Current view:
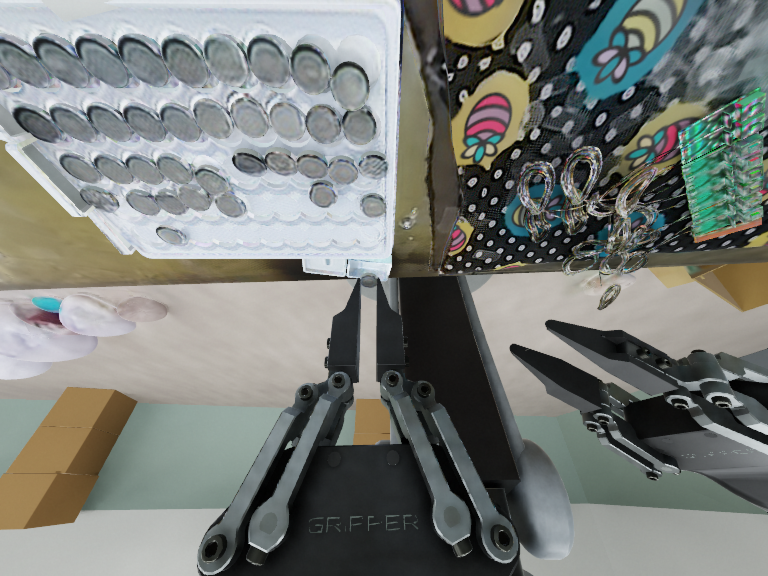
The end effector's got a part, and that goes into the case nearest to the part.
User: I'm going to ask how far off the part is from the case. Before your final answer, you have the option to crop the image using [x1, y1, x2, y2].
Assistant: [330, 220, 430, 320]
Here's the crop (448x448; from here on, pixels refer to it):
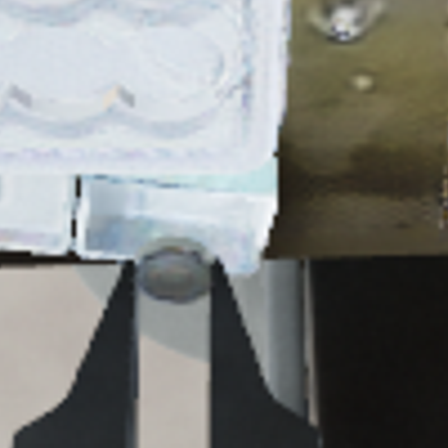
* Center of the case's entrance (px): (173, 227)
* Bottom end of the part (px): (174, 261)
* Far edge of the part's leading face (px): (173, 289)
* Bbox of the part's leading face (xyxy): [132, 231, 216, 289]
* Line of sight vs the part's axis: 47 degrees
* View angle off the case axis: 49 degrees
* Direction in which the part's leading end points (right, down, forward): [-0.02, -0.76, 0.65]
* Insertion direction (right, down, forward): [0.00, -0.79, 0.61]
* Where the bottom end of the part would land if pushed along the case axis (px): (176, 208)
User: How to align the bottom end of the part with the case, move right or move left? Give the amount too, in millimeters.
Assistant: Left, 0.3 mm
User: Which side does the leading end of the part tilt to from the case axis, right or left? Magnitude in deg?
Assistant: Left, 1 degree
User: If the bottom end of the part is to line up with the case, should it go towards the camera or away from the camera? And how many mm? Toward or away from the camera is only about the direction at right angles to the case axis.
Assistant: Away, 3.9 mm
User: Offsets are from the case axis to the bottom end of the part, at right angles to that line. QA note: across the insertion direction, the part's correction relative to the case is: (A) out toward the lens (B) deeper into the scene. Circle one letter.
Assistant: B
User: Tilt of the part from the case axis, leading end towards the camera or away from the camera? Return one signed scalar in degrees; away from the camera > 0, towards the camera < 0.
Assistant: +3
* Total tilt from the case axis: 3 degrees
